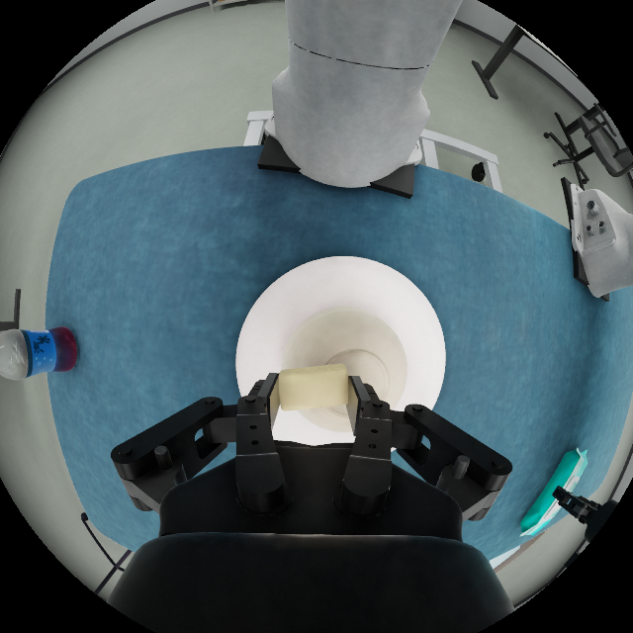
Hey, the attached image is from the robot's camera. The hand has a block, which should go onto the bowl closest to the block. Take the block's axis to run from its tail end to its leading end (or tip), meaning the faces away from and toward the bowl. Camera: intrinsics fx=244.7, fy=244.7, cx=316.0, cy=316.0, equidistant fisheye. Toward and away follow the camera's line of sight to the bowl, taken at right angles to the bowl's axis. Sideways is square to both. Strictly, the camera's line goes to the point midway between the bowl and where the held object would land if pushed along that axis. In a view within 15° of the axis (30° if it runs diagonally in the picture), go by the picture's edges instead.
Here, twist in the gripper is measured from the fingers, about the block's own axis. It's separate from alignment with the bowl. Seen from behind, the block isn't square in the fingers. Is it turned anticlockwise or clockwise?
anticlockwise
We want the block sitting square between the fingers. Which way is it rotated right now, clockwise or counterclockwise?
Right now it's rotated counterclockwise, by 9°.
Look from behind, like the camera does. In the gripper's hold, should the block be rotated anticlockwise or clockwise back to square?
It should be rotated clockwise by 9 degrees.
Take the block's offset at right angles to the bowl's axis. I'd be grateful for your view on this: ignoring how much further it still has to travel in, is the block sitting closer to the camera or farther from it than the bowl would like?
closer
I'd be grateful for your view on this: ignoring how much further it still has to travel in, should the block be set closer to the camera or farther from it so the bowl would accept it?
farther
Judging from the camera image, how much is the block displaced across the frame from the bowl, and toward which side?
25.9 mm toward the left
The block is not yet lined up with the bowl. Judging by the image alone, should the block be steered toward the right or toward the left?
Toward the right
